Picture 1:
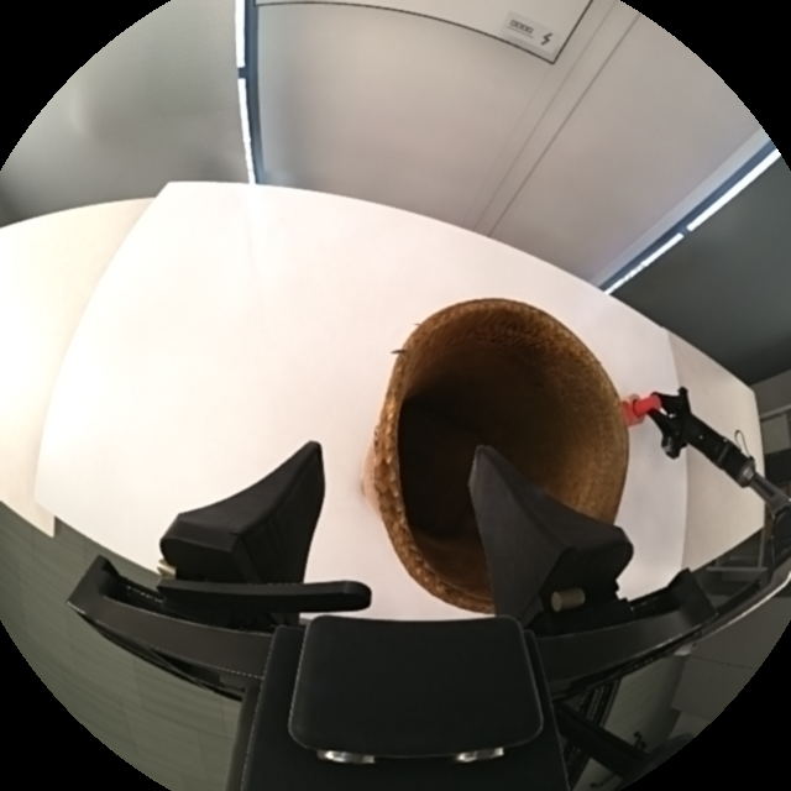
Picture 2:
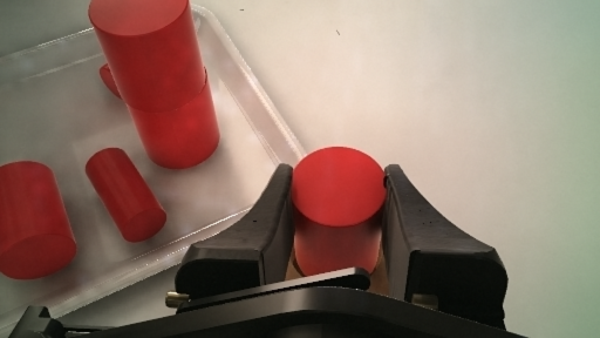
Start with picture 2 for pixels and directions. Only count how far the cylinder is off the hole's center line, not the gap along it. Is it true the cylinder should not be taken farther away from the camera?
No

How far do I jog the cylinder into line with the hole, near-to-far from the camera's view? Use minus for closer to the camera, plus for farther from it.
+3.6 mm

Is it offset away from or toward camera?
Toward
